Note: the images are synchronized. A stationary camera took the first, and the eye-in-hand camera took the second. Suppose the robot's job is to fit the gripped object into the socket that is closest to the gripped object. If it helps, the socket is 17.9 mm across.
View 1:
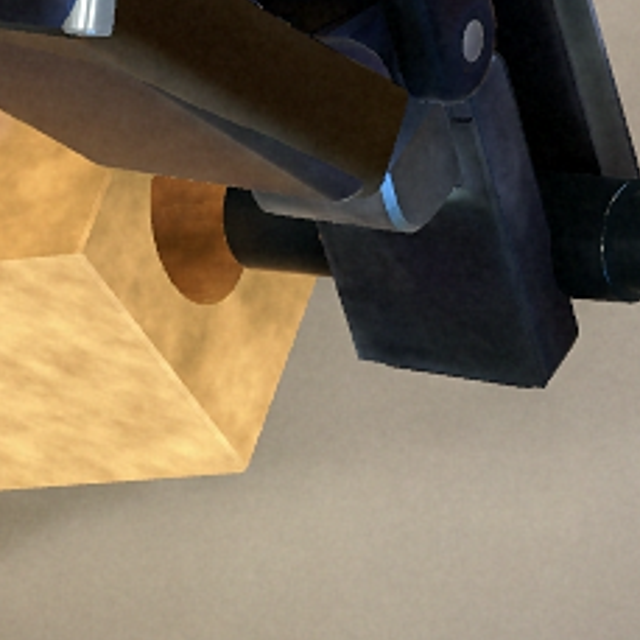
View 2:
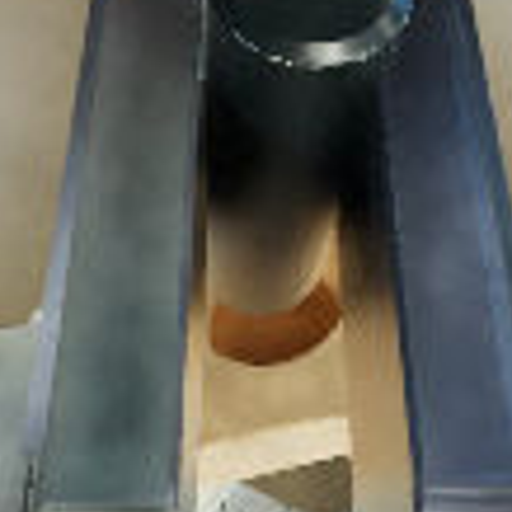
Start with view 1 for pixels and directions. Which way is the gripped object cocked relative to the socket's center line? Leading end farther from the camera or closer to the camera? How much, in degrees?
3° farther
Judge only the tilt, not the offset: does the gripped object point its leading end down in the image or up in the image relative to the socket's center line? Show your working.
Leading end at (255, 210)
30 mm back along its center line: (509, 230)
If it were straight, that would be at (515, 184)
The difference has a component of 44.9 px down in the image
At about 10.37 px/mm, that's 44.9 / 10.37 = 4.3 mm
Its back end leans asin(4.3 / 30) = 8° that way, so its leading end points up in the image
Final answer: up
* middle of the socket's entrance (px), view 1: (200, 215)
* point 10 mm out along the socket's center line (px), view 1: (284, 207)
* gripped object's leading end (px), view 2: (259, 252)
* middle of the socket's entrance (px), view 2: (264, 270)
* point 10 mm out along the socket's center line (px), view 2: (258, 243)
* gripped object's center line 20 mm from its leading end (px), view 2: (276, 161)
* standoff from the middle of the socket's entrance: 6.5 mm
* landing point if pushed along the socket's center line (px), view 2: (263, 270)
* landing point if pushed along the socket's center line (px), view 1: (201, 215)
